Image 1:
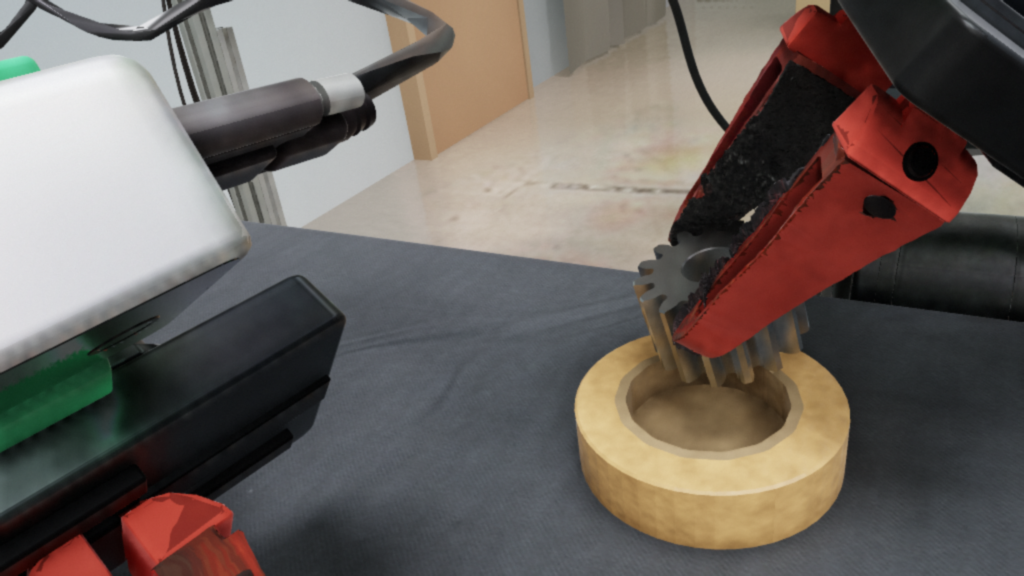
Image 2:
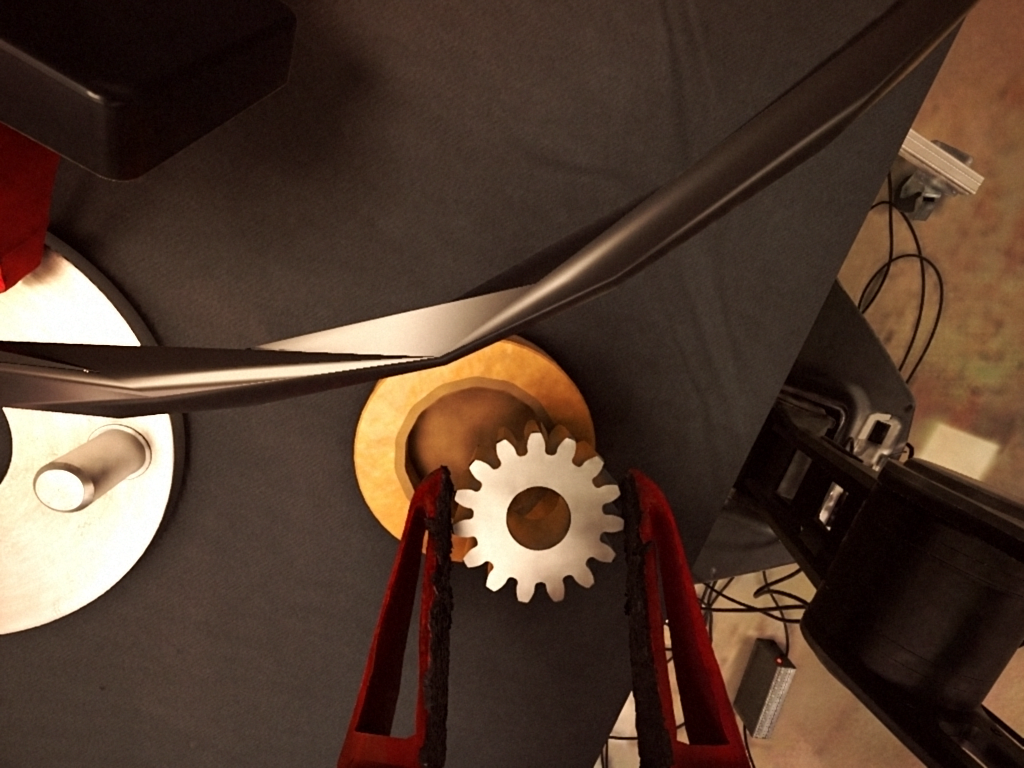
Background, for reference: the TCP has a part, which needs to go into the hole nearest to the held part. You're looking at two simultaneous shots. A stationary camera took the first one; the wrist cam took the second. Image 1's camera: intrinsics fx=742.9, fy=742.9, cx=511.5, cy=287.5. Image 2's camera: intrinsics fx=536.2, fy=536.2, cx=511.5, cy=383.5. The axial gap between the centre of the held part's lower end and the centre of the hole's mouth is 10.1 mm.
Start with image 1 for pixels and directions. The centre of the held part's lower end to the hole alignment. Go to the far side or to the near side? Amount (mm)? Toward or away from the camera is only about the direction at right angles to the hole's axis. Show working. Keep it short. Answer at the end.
Image 1: leading end at (729, 335), hole at (706, 397)
Image 2: leading end at (533, 493), hole at (478, 456)
Let g be the gap along the axis, d the offset away from image 1's camera, and s the offset to the right in image 1
s ≈ 6.3 mm
In image 1 it looks 17.7 mm out along the axis: 0.79 g + 0.61 d - 0.01 s = 17.7
In image 2 it looks 14.5 mm across the axis (right is positive): 0.98 d - 0.19 s = 14.5
Solving: g = 10.1 mm, d = 16.0 mm
=> near side, 16.0 mm

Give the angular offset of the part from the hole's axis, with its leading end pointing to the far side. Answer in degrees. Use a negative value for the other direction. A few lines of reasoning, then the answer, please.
If it were straight, the part would be seen about 57° from end-on
It's seen about 51° from end-on
Its rear end leans 57 - 51 = 6° to the near side, so its leading end points to the far side
=> 6

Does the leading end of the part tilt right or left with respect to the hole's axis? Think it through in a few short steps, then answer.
Leading end at (729, 335)
20 mm back along its center line: (714, 279)
If it were straight, that would be at (730, 273)
The difference has a component of 15.9 px left
At about 3.84 px/mm, that's 15.9 / 3.84 = 4.1 mm
Its rear end leans asin(4.1 / 20) = 12° that way, so its leading end points right
=> right
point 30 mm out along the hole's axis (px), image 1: (705, 303)
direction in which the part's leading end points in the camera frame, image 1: [0.35, 0.78, 0.51]
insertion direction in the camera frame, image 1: [0.13, 0.87, 0.48]
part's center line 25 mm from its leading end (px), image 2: (538, 518)
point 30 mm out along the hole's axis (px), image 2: (484, 504)
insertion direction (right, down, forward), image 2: [-0.11, -0.26, 0.96]
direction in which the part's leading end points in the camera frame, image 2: [-0.01, -0.04, 1.00]
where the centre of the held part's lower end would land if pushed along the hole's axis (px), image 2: (528, 478)
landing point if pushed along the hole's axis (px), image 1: (729, 364)

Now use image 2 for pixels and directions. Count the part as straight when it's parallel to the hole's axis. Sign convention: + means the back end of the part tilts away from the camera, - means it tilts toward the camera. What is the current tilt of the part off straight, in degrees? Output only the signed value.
-14
